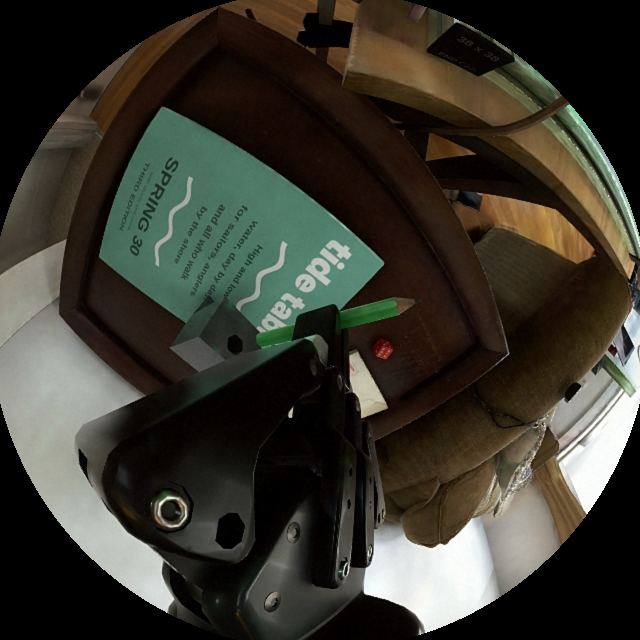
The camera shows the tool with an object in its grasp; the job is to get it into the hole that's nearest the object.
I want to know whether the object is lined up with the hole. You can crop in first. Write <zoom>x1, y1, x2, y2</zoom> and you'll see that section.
<zoom>210, 290, 310, 390</zoom>
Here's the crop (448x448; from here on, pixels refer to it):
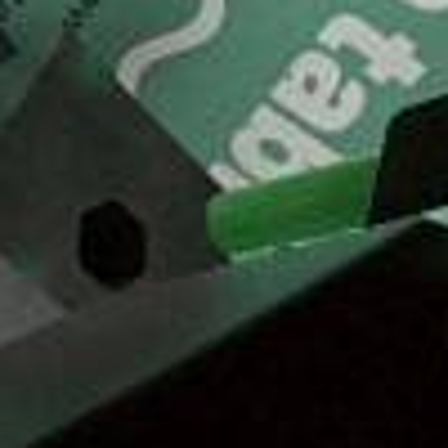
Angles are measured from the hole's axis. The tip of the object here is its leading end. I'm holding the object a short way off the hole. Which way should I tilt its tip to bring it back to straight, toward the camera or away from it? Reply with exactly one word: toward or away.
away
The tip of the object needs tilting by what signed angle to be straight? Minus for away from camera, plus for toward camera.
-9°
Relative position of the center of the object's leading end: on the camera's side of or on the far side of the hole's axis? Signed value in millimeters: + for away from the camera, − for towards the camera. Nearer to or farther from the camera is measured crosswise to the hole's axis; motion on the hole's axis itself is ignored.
8.9
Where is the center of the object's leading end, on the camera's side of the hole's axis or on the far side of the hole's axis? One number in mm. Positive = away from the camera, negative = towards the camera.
8.9
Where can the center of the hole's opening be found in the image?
x=113, y=245
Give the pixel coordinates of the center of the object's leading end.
x=226, y=224
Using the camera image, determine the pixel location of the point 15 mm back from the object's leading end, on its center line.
x=321, y=201
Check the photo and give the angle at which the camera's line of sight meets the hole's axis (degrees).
37
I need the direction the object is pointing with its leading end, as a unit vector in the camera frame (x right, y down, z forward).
[-0.90, 0.23, 0.36]
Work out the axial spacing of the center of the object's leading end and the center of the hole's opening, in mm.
13.2
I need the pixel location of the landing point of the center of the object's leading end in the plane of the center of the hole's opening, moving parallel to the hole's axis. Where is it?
x=163, y=240
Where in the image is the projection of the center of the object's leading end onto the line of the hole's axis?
x=174, y=229
